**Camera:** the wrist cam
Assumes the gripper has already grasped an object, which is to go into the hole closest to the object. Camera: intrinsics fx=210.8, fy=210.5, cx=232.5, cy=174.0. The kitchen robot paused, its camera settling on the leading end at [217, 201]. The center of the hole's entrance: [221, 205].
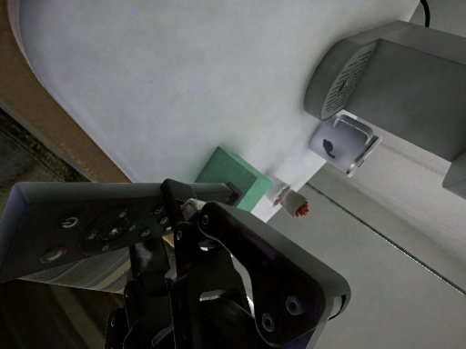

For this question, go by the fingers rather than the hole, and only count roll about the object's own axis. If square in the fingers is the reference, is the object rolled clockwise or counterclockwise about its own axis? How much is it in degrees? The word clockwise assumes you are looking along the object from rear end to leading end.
Counterclockwise, 9°
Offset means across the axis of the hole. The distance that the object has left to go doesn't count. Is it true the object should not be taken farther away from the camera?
Yes
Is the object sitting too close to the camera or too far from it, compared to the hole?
Too far
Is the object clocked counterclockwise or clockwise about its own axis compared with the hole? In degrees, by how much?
Counterclockwise, 1°
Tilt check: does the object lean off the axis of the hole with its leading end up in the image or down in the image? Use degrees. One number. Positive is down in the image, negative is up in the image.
-4
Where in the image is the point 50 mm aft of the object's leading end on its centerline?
[185, 206]
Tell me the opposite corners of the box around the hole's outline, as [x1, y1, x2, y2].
[205, 184, 239, 227]
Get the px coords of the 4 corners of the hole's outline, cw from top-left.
[227, 184], [239, 195], [216, 227], [205, 215]
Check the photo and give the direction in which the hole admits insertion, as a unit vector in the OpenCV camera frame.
[0.47, 0.11, 0.88]
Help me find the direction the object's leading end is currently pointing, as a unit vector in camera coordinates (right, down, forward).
[0.46, 0.04, 0.89]
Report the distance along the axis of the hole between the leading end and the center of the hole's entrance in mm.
2.0 mm
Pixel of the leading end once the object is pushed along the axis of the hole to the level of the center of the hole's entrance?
[218, 201]
